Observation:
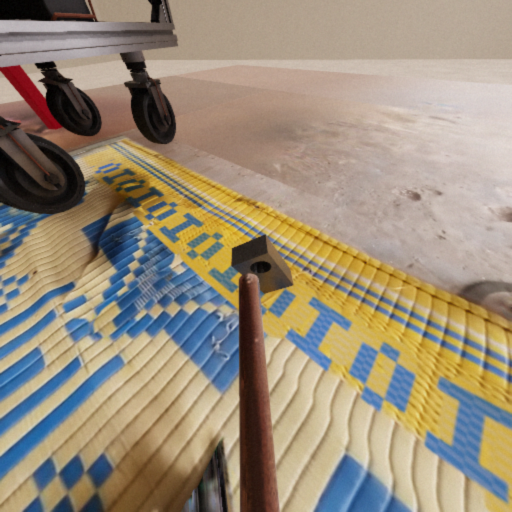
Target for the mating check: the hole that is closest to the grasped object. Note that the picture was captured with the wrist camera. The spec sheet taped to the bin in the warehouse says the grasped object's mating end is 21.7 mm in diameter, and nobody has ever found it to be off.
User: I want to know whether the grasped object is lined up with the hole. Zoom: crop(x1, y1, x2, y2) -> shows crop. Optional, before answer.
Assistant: crop(160, 240, 290, 370)
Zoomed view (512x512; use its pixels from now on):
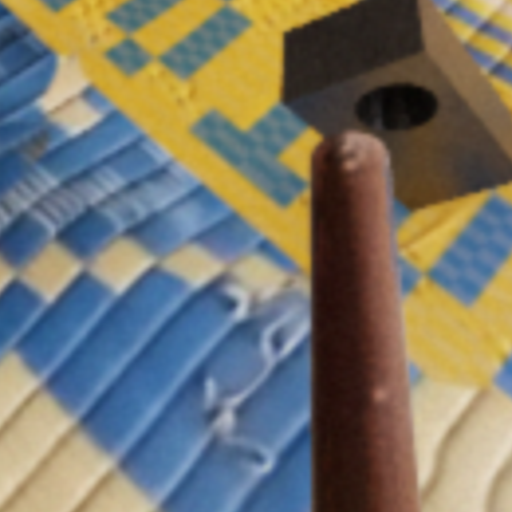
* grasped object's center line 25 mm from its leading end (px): x=353, y=236
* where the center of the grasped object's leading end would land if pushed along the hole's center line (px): x=346, y=92
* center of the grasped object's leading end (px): x=348, y=152
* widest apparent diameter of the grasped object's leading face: 76 px
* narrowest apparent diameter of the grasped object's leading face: 41 px

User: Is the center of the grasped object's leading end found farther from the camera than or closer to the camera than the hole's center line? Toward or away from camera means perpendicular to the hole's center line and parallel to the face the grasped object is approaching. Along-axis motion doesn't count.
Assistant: closer

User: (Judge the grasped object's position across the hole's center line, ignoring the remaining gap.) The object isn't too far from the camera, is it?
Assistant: No, it isn't.
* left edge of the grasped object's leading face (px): x=310, y=155
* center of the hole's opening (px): x=396, y=108
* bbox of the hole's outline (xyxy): [355, 83, 438, 131]
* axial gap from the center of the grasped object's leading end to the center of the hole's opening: 20.5 mm
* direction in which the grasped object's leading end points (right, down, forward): [-0.07, -0.77, 0.64]
